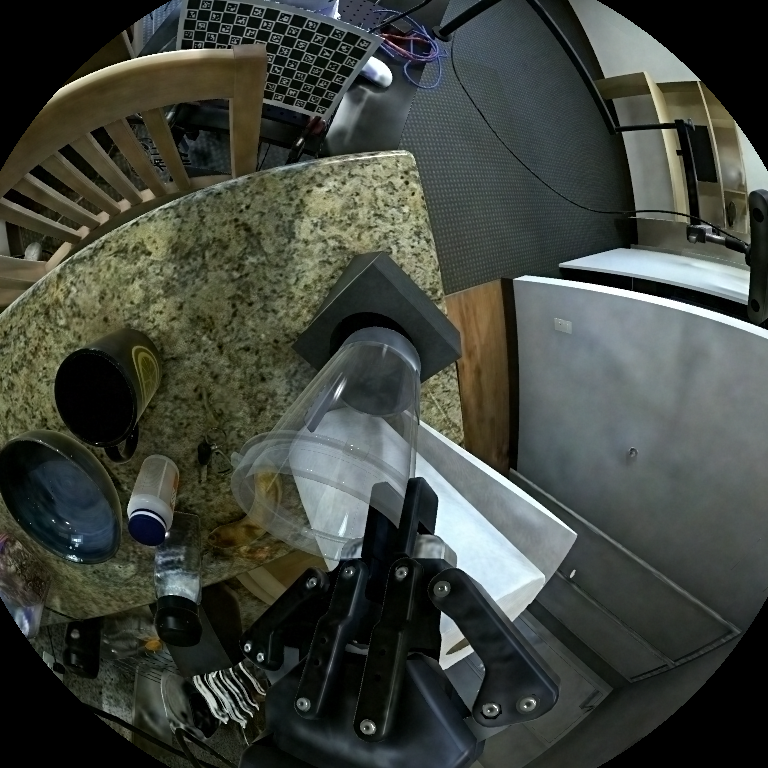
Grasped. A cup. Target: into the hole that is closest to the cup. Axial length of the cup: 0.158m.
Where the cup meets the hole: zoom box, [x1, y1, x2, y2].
[300, 240, 630, 570]
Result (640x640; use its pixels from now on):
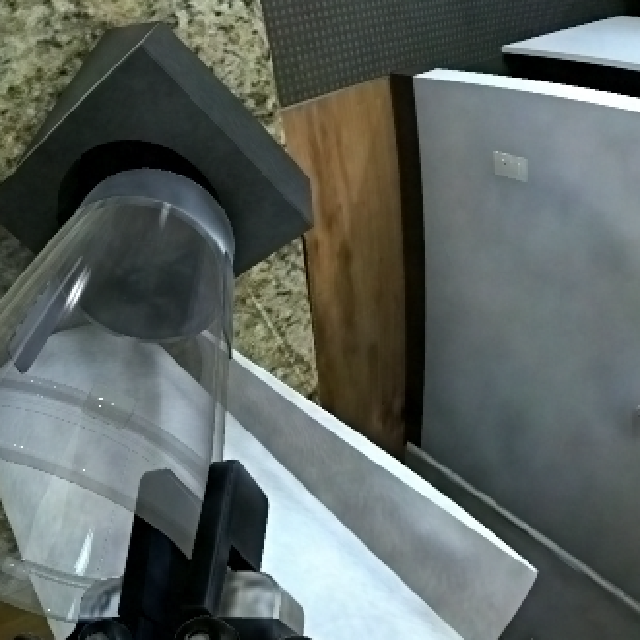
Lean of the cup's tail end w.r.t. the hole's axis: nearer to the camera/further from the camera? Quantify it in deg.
0°
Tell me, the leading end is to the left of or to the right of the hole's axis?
Right
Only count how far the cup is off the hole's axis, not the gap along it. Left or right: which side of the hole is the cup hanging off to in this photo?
right
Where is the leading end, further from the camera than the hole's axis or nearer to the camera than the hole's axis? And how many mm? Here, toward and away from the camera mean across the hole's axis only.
Further, 3.6 mm
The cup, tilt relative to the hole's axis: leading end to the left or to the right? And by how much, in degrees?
Right, 1°
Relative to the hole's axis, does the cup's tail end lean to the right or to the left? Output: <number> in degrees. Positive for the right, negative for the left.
-1
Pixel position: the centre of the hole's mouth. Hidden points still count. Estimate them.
(136, 216)
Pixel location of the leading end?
(154, 238)
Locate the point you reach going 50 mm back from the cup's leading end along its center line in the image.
(128, 306)
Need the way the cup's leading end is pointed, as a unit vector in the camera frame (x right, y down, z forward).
[0.19, -0.58, 0.79]
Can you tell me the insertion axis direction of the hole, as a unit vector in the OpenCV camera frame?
[0.18, -0.59, 0.79]
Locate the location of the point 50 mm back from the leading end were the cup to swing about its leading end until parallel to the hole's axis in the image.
(130, 308)
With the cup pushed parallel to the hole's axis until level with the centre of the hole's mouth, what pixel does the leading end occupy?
(157, 231)
